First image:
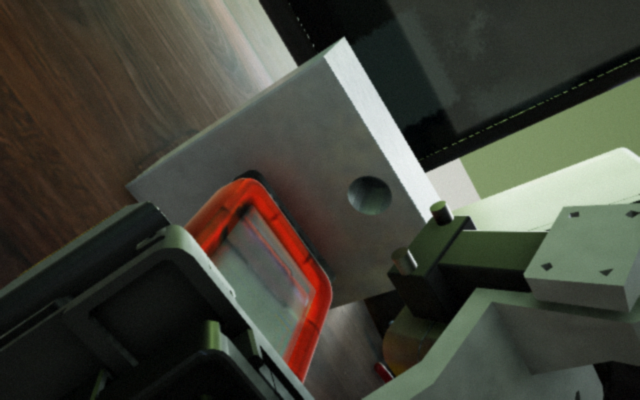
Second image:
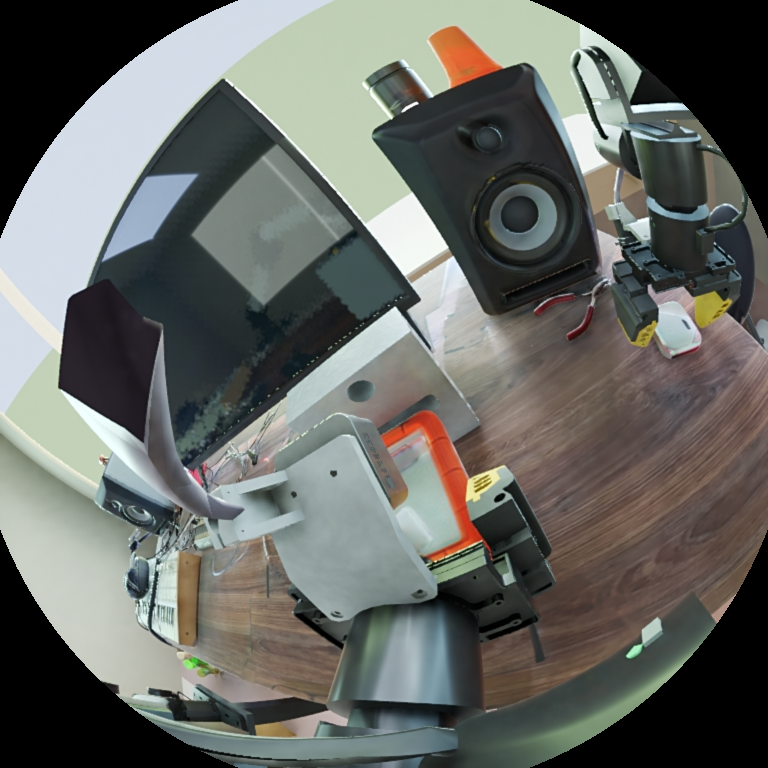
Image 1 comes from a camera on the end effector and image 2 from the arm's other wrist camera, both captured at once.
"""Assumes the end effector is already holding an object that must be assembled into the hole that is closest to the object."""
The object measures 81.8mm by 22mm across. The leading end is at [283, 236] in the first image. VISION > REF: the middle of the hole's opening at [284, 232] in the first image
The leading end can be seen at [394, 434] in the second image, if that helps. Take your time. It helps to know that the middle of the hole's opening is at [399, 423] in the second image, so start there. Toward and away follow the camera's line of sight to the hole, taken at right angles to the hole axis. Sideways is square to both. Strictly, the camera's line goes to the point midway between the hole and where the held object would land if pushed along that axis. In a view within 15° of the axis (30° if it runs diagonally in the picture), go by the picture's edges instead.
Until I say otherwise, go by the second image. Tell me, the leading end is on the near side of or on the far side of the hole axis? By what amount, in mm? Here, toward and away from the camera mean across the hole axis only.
near side, 6.4 mm

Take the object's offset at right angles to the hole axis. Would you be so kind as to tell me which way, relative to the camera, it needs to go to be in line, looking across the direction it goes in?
Away from the camera

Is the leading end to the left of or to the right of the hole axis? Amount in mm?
left, 7.5 mm

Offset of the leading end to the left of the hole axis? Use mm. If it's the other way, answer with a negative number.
7.5

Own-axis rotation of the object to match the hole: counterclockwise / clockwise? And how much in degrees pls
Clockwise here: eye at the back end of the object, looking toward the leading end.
counterclockwise, 1°

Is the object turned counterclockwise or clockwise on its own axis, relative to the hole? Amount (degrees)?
clockwise, 1°

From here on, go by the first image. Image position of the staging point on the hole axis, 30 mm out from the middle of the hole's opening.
[265, 266]

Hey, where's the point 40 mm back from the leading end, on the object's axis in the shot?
[253, 287]

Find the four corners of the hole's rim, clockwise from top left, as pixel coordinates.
[225, 182], [255, 166], [339, 279], [309, 290]

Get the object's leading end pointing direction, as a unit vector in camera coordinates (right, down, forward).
[0.26, -0.51, 0.82]

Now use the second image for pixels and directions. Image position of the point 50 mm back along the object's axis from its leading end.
[410, 482]

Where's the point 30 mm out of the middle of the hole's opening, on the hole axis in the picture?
[408, 449]

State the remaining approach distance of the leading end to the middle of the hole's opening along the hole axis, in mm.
14.2 mm

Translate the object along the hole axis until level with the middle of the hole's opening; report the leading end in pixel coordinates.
[390, 422]

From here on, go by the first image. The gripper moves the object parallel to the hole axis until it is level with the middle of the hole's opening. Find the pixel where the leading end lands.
[291, 221]
